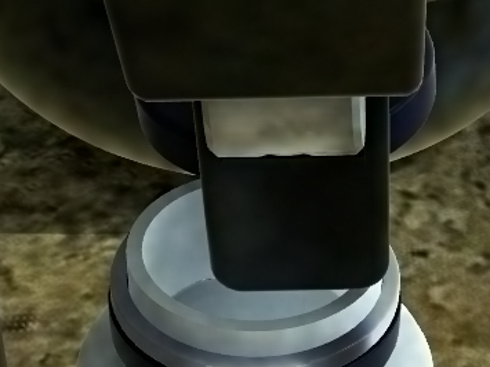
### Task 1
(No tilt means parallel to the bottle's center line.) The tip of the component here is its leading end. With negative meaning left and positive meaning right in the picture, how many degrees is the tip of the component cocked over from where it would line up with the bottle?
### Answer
7°
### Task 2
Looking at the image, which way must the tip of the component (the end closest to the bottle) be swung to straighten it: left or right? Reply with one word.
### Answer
left
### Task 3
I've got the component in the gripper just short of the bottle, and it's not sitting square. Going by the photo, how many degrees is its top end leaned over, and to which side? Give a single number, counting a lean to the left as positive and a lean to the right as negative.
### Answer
7°
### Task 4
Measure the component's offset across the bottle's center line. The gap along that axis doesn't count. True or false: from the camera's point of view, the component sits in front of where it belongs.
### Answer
False
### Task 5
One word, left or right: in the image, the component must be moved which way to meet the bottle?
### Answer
left
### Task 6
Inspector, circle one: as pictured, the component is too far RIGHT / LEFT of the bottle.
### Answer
Right
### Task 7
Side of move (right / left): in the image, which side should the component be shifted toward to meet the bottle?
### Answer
Left
